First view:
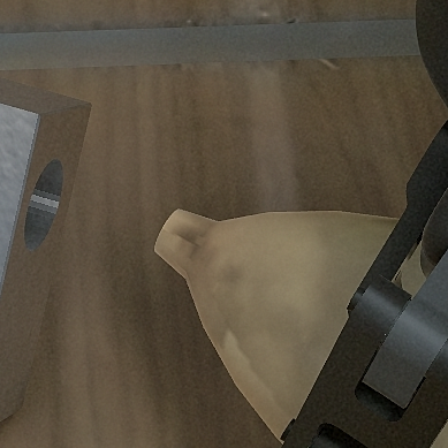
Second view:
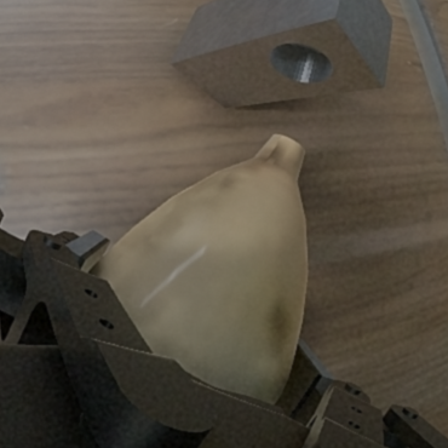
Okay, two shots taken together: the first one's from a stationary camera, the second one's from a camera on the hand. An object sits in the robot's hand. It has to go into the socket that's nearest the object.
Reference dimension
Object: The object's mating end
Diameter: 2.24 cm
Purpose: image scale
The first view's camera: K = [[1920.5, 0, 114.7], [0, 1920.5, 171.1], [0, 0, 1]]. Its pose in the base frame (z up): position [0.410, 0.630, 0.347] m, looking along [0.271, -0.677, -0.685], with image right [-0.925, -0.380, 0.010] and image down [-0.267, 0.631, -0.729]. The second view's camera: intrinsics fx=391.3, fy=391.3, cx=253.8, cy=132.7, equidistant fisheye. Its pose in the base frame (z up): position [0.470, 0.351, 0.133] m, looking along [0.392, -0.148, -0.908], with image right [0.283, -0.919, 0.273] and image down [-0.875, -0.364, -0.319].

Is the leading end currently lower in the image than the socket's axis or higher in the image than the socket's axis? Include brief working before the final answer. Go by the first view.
Leading end at (164, 228), socket at (44, 204)
Gap along the axis ≈ 30.2 mm
Pushed straight in, it lands at (50, 194)
Its miss has a component of 11.3 px up in the image
Scale that way ≈ 4.08 px/mm
Offset = 11.3 / 4.08 = 2.8 mm
So: higher
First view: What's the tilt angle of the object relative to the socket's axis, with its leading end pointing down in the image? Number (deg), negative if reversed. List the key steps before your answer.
Leading end at (164, 228)
30 mm back along its center line: (270, 289)
If it were straight, that would be at (282, 263)
The difference has a component of 28.1 px down in the image
At about 4.21 px/mm, that's 28.1 / 4.21 = 6.7 mm
Its tail end leans asin(6.7 / 30) = 13° that way, so its leading end points up in the image
So: -13
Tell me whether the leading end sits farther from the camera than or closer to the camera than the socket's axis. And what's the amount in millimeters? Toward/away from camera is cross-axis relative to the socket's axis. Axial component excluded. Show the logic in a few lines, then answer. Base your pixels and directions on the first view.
The first view: leading end at (164, 228), socket at (44, 204)
The second view: leading end at (290, 141), socket at (300, 64)
Let g be the gap along the axis, d the offset away from the first view's camera, and s the offset downward in the first view
s ≈ -2.8 mm
In the first view it looks 29.5 mm out along the axis: 0.95 g + 0.3 d = 29.5
In the second view it looks 3.7 mm across the axis (right is positive): 0.5 d - 0.87 s = 3.7
Solving: g = 30.3 mm, d = 2.5 mm
So: 2.5 mm farther
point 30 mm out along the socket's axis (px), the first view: (158, 238)
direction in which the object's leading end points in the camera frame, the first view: [-0.83, -0.47, 0.29]
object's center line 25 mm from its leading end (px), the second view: (254, 208)
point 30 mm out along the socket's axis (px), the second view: (279, 137)
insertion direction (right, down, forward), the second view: [0.28, -0.88, 0.39]
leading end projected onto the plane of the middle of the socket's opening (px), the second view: (310, 68)
